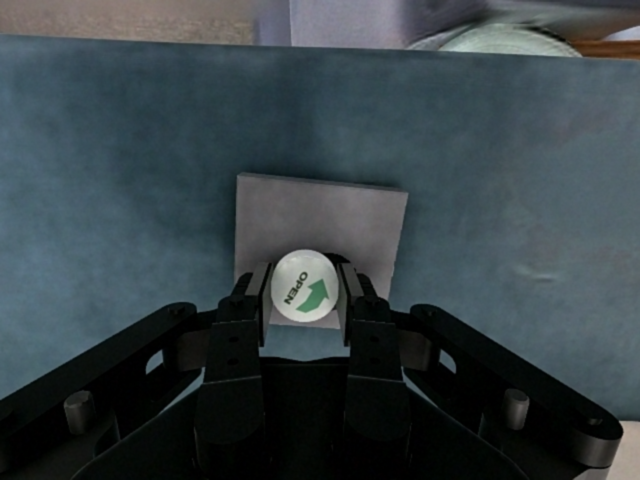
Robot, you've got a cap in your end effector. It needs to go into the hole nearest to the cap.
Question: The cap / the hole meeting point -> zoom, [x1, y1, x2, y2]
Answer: [240, 200, 400, 360]
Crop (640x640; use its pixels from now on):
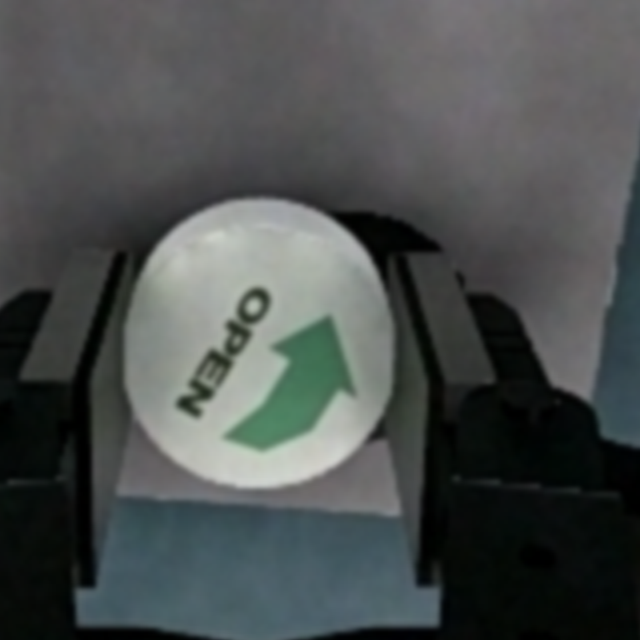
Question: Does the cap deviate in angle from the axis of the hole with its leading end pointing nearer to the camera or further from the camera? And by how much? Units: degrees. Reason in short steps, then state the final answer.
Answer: If it were straight, the cap would be seen about 26° from end-on
It's seen about 17° from end-on
Its tail end leans 26 - 17 = 9° nearer to the camera, so its leading end points further from the camera
=> further, 9°
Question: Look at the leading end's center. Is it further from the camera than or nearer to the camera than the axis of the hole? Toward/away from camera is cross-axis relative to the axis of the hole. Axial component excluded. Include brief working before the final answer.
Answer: Leading end at [259, 324], hole at [344, 331]
Gap along the axis ≈ 3.7 mm
Pushed straight in, it lands at [259, 312]
Its miss has a component of 24.8 px nearer to the camera
Scale that way ≈ 7.14 px/mm
Offset = 24.8 / 7.14 = 3.5 mm
=> nearer
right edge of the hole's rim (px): [473, 323]
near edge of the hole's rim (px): [338, 210]
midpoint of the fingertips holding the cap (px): [259, 349]
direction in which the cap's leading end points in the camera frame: [-0.04, -0.18, 0.98]
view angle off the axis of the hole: 26°
